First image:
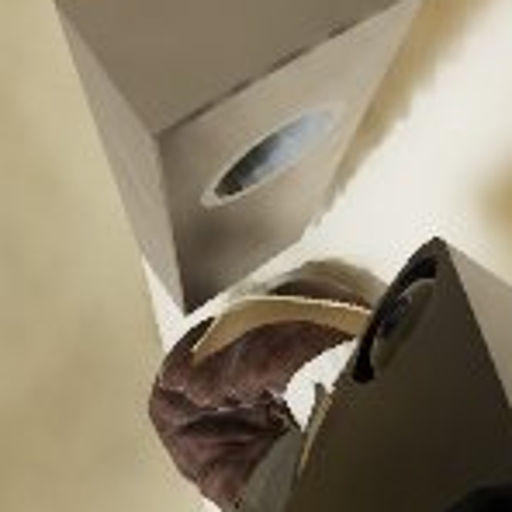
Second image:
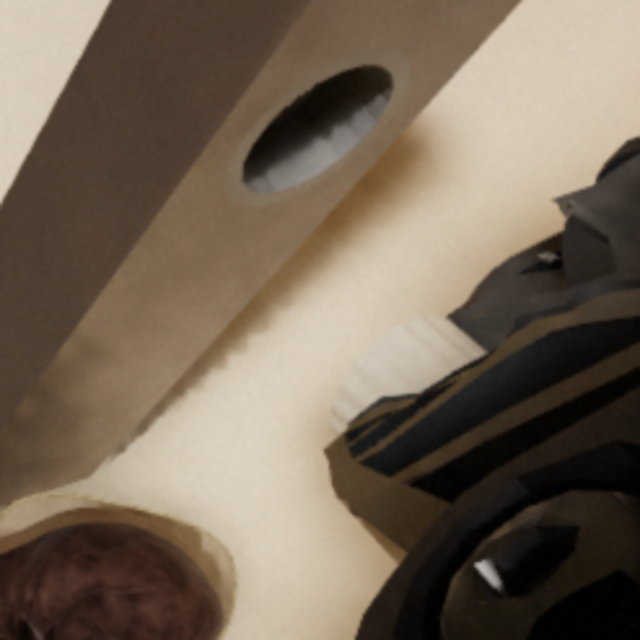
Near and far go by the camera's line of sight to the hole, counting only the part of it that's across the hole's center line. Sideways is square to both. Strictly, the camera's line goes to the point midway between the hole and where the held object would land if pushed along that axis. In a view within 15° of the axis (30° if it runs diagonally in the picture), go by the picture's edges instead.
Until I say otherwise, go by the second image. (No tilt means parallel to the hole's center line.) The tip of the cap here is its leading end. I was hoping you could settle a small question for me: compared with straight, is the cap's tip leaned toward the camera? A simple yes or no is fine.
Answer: No
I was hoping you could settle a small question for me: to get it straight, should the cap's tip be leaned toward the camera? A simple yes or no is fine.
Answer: Yes
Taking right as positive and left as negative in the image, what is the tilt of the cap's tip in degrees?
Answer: -15°
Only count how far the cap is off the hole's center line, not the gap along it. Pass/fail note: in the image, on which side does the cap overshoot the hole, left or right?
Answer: Left
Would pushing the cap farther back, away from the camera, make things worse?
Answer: No
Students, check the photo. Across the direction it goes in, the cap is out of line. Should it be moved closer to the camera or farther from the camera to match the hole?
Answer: Farther
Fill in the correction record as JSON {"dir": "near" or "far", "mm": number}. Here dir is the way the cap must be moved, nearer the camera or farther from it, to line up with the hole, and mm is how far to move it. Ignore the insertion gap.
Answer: {"dir": "far", "mm": 5}
